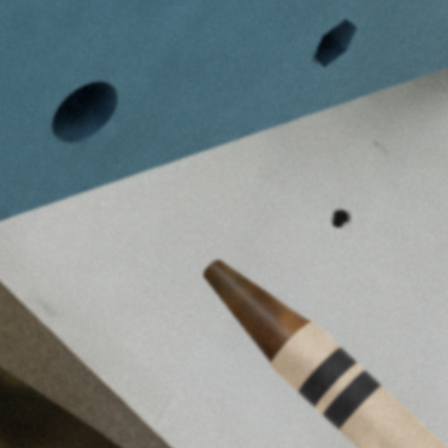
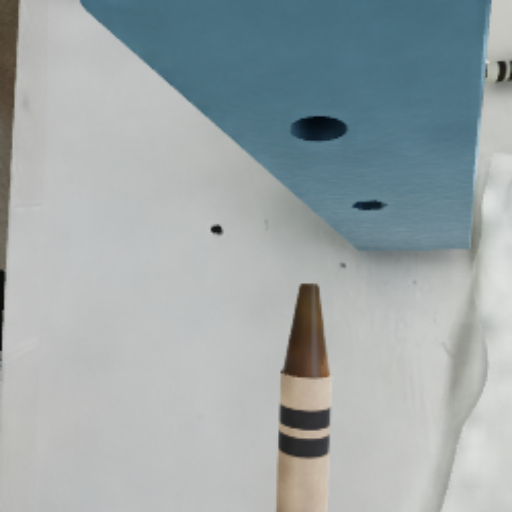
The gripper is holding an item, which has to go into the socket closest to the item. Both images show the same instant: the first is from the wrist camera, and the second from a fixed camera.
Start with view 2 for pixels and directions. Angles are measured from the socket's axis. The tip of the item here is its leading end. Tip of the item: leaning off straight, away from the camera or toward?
Toward

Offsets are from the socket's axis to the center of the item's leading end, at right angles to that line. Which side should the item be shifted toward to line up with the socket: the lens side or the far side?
the far side

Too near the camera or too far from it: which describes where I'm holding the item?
Too near the camera.

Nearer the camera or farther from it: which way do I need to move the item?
Farther from it.
